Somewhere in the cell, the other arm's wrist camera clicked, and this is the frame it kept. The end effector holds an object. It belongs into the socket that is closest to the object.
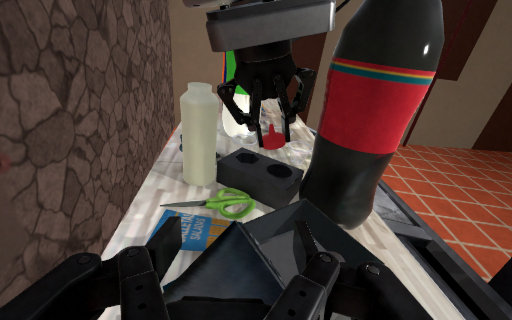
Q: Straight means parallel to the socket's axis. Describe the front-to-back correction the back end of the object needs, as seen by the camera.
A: Leaning away from the camera
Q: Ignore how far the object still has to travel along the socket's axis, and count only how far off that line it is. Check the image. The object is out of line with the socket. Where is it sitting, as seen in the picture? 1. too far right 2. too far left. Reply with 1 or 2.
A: 2
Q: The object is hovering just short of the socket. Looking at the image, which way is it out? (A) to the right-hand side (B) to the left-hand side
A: B
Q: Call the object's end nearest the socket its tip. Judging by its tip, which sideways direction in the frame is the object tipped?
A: Right
